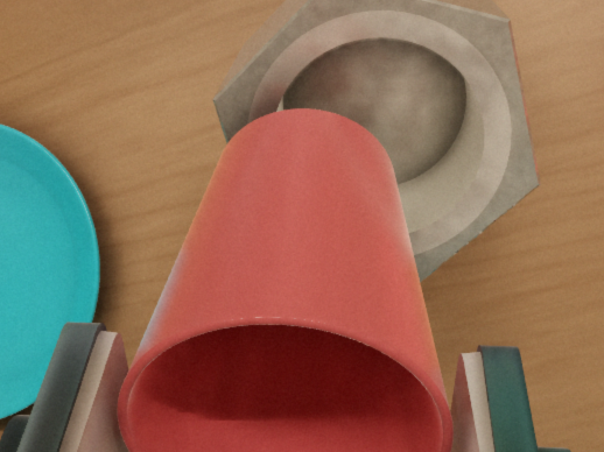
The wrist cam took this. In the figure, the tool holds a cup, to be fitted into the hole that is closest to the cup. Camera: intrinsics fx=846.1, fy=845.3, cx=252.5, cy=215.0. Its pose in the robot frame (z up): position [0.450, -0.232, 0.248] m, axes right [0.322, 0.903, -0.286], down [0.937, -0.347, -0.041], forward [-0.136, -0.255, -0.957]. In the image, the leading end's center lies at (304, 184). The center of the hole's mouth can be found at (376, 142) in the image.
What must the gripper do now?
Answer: Tilt the cup's back end 15° to the near side, pivoting on its leading end. Move the cup 12.3 mm right and 4.9 mm to the near side. Then guide it straight in.
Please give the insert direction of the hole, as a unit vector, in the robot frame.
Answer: [-0.46, 0.00, -0.89]
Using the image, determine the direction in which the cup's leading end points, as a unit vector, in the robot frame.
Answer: [-0.65, 0.11, -0.75]
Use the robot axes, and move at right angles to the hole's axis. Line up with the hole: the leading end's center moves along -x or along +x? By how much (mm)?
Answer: +x, 0.6 mm
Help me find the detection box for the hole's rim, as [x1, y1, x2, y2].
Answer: [271, 37, 483, 238]
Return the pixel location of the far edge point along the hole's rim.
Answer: (371, 238)
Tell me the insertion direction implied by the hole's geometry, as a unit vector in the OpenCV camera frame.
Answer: [0.11, -0.39, 0.91]
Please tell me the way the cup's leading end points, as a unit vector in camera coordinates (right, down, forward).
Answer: [0.10, -0.62, 0.78]
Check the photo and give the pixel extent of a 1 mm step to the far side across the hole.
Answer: 5.3
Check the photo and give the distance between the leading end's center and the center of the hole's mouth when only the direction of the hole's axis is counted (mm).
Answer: 9.6 mm
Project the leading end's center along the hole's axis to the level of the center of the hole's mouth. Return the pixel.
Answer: (307, 166)
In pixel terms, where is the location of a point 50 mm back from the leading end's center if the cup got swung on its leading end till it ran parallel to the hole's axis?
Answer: (283, 335)
